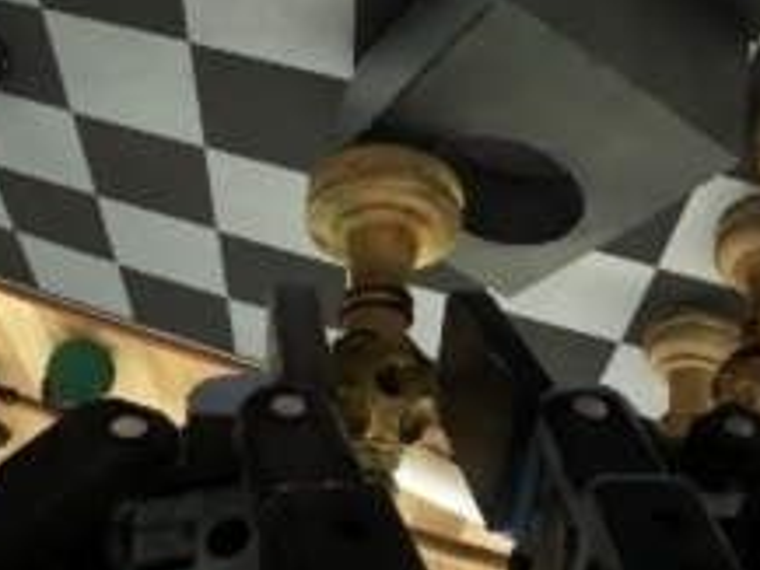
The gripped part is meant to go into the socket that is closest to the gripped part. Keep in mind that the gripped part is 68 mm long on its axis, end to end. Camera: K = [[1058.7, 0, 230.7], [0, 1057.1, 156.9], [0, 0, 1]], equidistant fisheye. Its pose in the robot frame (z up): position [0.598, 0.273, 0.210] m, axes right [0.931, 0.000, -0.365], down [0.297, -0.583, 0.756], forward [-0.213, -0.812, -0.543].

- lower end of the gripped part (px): (386, 191)
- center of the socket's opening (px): (499, 194)
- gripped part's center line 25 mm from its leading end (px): (378, 308)
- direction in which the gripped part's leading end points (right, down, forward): [0.14, -0.77, 0.63]
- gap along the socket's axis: 6 mm
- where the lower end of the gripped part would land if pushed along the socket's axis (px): (395, 164)
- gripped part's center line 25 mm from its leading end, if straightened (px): (343, 305)
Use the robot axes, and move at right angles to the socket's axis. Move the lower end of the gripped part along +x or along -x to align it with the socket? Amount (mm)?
20 mm +x
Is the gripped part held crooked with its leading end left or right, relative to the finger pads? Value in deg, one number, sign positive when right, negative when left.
8
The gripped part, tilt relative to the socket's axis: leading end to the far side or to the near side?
far side
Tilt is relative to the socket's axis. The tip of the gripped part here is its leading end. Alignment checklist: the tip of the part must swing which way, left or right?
right
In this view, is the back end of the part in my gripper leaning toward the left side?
No
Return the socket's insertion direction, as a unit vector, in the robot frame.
[0.00, 0.00, -1.00]
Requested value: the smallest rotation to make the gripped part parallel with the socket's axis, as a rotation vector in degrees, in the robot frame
[4, -13, 0]
